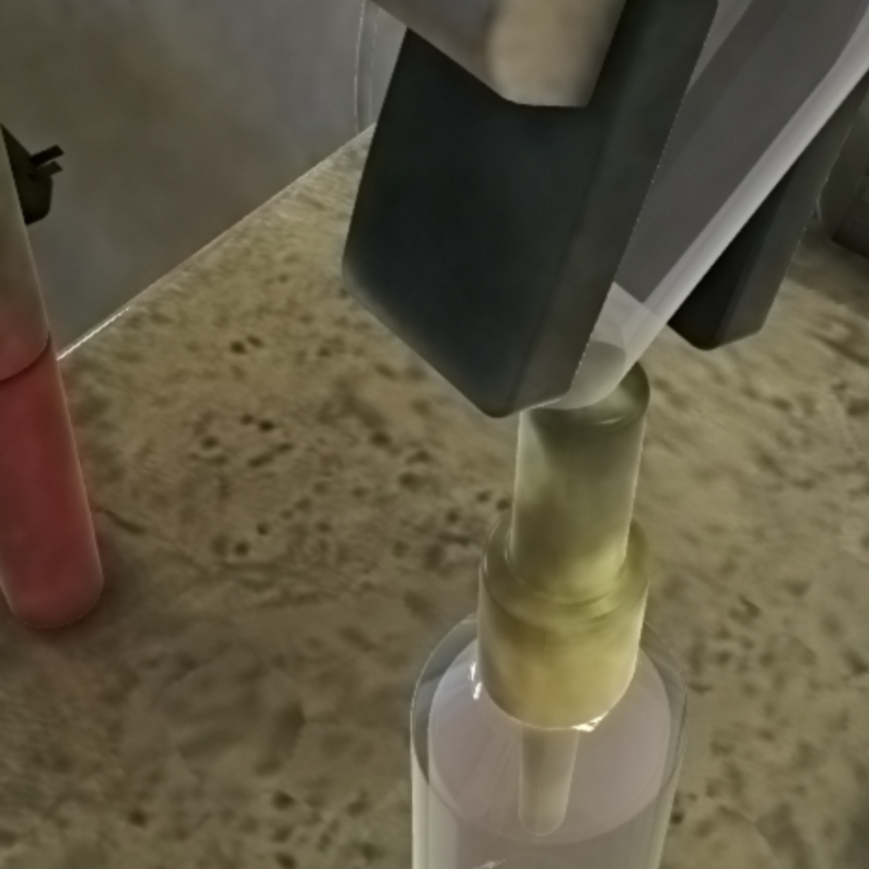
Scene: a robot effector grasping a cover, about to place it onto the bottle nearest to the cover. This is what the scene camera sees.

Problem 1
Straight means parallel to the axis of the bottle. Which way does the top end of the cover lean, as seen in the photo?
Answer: Right
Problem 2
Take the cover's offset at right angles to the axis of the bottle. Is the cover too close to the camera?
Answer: Yes.
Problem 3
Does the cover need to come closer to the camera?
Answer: No.
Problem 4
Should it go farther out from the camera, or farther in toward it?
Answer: Farther out from the camera, 0.8 mm.
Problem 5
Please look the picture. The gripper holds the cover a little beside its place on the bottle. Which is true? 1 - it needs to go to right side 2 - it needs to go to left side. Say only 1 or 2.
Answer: 1
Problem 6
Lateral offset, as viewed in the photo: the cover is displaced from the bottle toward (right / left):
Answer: Left
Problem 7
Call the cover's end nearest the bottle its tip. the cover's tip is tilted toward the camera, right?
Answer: yes
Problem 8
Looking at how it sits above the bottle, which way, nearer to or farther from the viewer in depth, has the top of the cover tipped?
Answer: Away from the viewer
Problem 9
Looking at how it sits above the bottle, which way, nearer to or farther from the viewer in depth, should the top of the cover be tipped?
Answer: Toward the viewer
